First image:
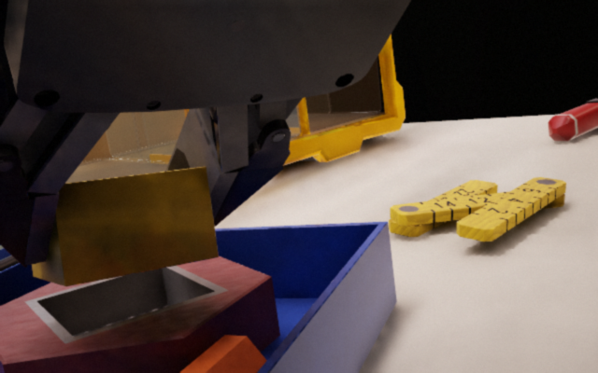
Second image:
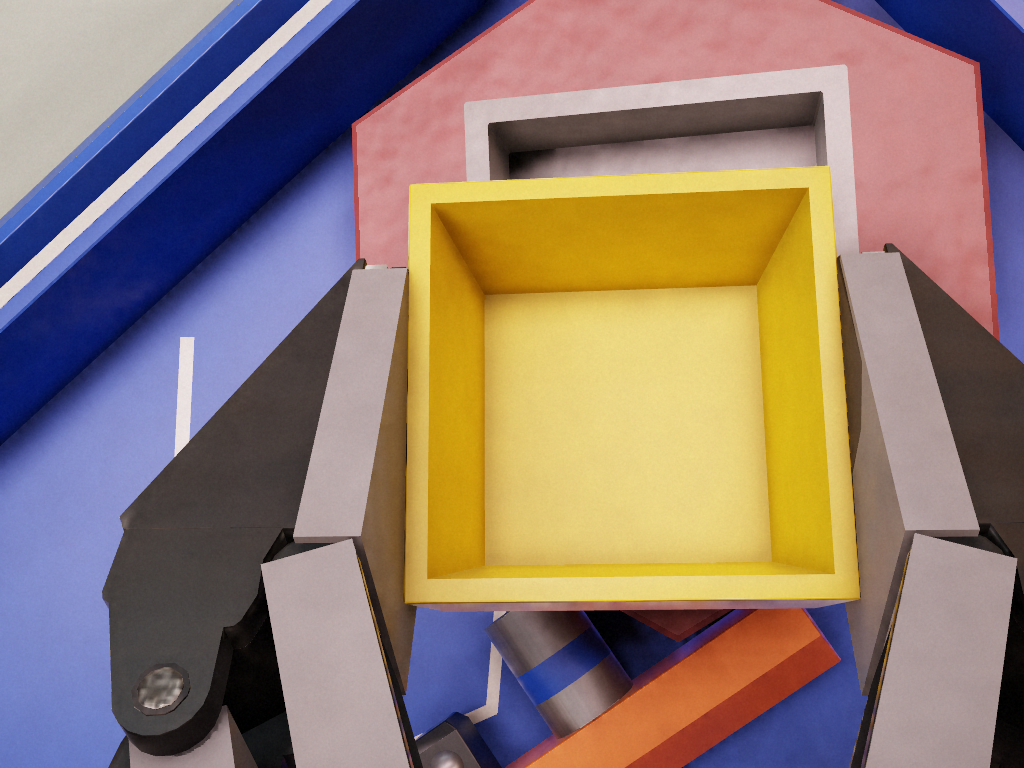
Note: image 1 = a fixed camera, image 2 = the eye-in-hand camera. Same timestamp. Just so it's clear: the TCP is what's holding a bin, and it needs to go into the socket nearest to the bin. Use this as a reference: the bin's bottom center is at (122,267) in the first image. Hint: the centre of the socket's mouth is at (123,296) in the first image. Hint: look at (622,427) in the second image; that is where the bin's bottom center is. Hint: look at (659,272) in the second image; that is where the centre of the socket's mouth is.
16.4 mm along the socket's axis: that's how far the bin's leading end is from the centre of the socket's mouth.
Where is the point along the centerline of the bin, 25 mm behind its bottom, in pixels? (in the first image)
(111,189)
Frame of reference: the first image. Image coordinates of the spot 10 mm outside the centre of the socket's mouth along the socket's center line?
(117,269)
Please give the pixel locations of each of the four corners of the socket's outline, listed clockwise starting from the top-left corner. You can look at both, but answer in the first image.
(36,301), (161,264), (215,291), (73,336)
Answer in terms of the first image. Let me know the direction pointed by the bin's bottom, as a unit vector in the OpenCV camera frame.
[0.13, 0.99, 0.02]
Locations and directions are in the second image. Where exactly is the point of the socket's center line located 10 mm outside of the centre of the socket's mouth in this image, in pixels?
(655,260)
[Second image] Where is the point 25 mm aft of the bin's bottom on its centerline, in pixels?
(622,385)
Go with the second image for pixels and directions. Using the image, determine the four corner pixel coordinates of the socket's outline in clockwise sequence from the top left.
(487,122), (823,90), (844,433), (500,448)
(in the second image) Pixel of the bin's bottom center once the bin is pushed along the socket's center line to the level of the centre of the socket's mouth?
(632,431)
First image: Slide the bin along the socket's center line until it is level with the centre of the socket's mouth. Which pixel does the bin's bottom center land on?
(132,316)
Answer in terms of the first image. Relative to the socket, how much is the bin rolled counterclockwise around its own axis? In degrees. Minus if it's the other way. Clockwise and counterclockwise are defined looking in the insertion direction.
-0.7
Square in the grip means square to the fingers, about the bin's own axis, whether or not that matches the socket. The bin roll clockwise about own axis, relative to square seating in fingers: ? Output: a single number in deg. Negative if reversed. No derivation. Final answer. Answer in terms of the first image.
-0.3
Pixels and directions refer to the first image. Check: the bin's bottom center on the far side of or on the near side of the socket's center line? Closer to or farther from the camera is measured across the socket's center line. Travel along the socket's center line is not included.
near side
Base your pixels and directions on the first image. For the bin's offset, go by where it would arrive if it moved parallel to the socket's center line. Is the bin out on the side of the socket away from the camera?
No
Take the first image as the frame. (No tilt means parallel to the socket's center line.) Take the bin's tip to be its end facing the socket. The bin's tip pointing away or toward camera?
toward
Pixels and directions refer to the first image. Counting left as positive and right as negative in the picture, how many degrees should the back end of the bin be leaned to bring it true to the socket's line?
2.6°
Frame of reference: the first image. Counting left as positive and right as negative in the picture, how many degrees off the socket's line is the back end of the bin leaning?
-2.6°
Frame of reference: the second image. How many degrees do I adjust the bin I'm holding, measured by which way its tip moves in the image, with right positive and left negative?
4.9°
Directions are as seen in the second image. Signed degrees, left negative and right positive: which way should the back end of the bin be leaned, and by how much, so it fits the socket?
-4.9°
